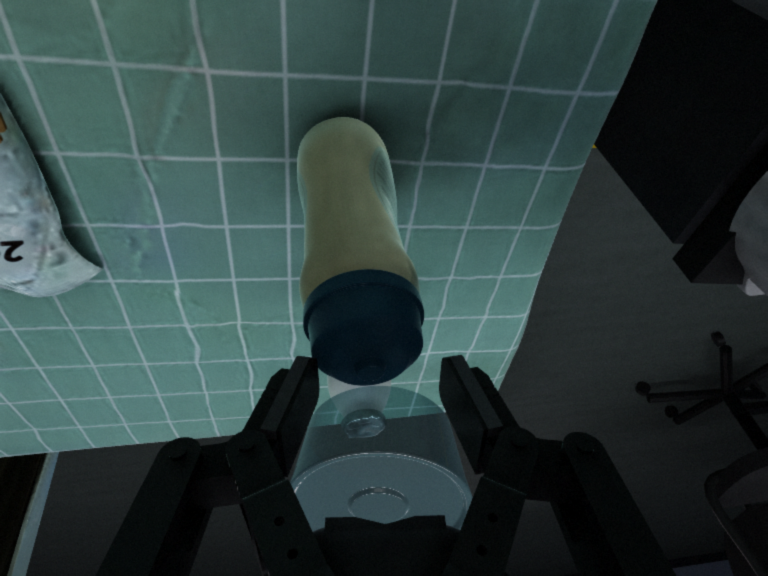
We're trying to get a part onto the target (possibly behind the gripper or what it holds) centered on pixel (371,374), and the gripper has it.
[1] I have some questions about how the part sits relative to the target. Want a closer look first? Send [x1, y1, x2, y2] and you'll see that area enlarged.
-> [280, 290, 510, 520]
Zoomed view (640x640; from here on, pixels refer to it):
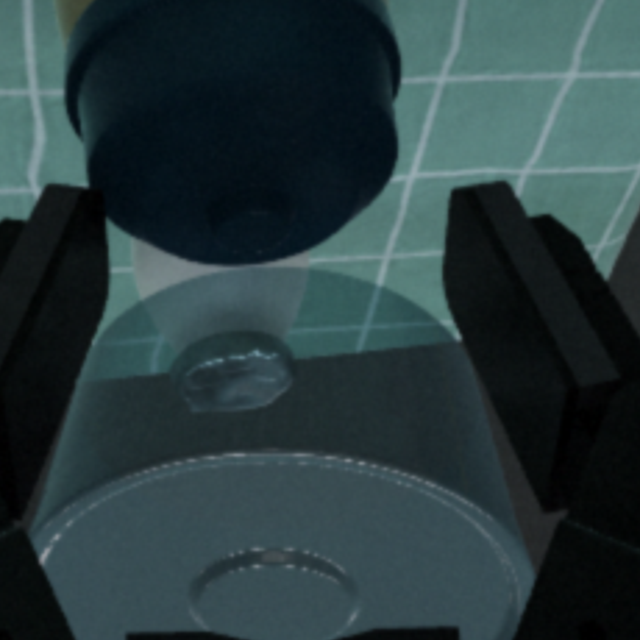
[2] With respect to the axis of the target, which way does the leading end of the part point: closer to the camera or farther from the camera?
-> farther
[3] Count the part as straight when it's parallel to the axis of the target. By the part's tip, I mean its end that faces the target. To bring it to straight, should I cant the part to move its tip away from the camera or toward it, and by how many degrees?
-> Tip toward the camera, 14°
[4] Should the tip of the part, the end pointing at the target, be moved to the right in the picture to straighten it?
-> No
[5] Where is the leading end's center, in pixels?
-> [277, 408]
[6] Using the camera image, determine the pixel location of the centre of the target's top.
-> [254, 234]
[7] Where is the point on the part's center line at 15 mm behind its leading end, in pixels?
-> [275, 519]
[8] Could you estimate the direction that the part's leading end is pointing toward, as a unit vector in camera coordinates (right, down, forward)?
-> [0.00, -0.56, 0.83]
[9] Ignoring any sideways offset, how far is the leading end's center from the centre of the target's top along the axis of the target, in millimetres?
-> 24.8 mm
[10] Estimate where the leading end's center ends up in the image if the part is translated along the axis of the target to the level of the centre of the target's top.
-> [253, 232]
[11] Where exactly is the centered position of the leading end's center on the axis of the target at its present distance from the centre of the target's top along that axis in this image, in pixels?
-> [277, 409]
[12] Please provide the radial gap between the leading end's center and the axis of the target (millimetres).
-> 0.3
